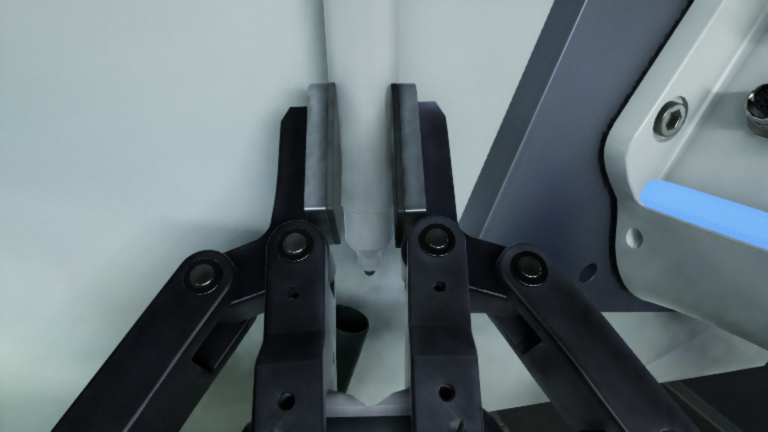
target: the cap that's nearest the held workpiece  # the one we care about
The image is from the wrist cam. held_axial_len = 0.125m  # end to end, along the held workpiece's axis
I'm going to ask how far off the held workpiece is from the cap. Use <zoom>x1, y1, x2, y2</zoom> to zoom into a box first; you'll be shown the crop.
<zoom>270, 190, 450, 370</zoom>
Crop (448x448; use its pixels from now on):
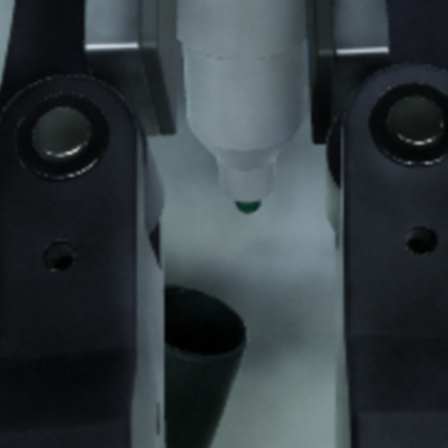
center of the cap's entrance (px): (191, 320)
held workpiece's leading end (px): (248, 209)
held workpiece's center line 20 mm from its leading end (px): (245, 89)
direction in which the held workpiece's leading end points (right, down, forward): [0.00, 0.83, 0.56]
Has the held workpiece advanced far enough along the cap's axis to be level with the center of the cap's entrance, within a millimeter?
no
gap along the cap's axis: 17.9 mm
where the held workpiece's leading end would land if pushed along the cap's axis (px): (211, 316)
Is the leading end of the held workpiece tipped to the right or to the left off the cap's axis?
right
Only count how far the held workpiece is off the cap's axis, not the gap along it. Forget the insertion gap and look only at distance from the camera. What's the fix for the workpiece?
Move it toward the camera.
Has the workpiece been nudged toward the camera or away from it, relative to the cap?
Away from it
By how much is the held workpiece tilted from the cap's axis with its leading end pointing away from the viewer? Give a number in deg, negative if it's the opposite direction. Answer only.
16
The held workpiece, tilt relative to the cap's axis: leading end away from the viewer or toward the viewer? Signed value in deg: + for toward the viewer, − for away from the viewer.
-16
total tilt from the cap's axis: 22°
